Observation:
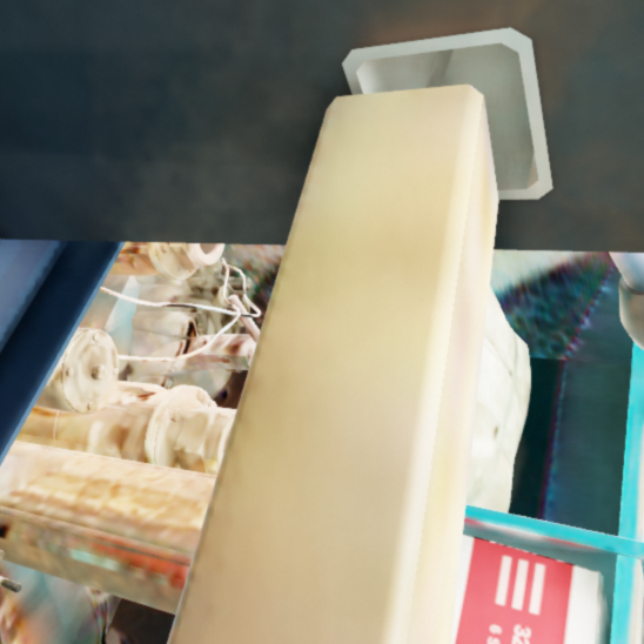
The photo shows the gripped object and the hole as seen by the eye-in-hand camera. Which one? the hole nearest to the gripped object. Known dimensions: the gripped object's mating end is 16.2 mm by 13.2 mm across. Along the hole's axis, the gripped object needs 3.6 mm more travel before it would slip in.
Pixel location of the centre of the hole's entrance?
(447,126)

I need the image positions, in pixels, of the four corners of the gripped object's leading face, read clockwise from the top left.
(326,89), (483,73), (500,198), (363,201)

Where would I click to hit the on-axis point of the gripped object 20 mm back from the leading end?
(380,326)

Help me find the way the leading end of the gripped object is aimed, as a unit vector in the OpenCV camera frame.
[0.32, -0.79, 0.53]

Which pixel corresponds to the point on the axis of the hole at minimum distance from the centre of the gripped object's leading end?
(440,152)

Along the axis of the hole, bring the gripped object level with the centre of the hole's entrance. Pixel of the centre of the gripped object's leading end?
(424,120)

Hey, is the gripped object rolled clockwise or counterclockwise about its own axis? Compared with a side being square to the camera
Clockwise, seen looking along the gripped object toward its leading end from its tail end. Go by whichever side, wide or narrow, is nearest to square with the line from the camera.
Counterclockwise

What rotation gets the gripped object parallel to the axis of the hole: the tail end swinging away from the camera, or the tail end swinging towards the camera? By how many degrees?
2° towards

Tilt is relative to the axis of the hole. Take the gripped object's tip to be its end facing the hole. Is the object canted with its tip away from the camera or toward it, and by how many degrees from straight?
Tip toward the camera, 2°

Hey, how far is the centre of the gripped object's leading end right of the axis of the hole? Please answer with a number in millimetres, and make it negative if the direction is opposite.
-2.2

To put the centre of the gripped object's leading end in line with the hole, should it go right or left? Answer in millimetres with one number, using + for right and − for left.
2.2

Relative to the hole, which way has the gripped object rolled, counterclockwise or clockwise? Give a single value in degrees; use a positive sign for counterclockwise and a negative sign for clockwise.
-3

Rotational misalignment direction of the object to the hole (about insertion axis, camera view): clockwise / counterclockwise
clockwise
